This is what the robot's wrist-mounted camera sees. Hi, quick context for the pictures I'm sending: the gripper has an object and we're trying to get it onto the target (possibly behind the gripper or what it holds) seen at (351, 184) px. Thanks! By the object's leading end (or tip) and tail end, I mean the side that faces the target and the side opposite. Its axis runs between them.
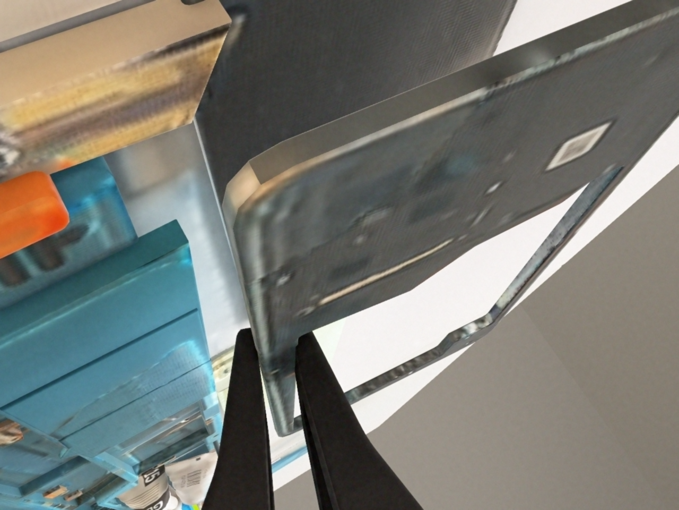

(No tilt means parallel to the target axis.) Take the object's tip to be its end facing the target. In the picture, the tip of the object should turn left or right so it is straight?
left
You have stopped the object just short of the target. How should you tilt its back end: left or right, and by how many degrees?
Right, 3°
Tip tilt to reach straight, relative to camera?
4° toward the camera.
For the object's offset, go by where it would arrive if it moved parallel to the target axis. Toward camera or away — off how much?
2.9 mm toward the camera.
